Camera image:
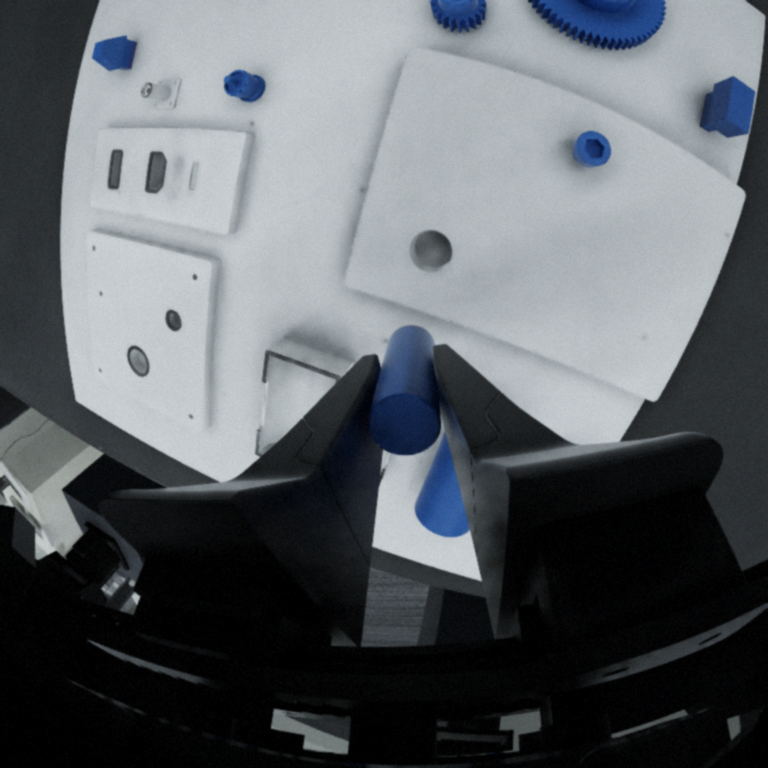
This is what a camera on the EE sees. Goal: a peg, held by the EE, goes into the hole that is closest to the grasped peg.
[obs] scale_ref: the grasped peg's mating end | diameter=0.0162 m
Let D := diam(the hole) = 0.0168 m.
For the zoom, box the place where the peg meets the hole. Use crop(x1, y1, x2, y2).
crop(280, 210, 540, 470)
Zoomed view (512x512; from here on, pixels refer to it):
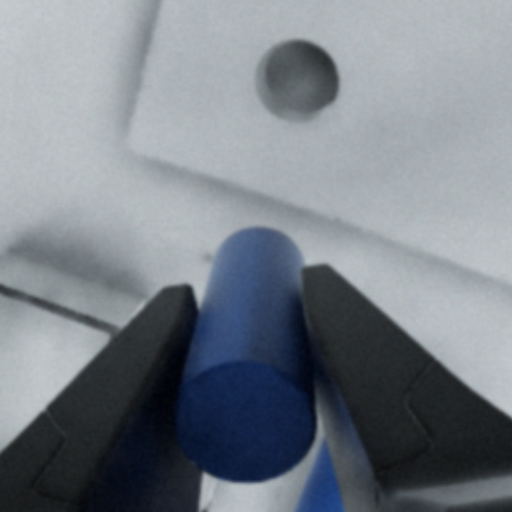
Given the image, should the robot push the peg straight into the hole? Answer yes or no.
No. Swing the peg's tail end 9 degrees to the left, pivoting on its leading end. Shift the peg 1 mm to the right and 29 mm toward the top of the picture. Then guide it straight in.
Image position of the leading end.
(258, 271)
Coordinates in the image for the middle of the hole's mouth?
(296, 81)
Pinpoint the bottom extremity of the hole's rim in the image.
(295, 122)
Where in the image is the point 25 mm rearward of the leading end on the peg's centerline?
(255, 332)
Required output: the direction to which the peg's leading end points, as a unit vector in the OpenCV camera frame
[0.08, -0.43, 0.90]
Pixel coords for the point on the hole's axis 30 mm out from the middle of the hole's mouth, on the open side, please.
(275, 101)
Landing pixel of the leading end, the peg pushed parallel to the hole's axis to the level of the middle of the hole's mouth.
(285, 216)
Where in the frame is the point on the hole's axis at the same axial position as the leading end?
(272, 103)
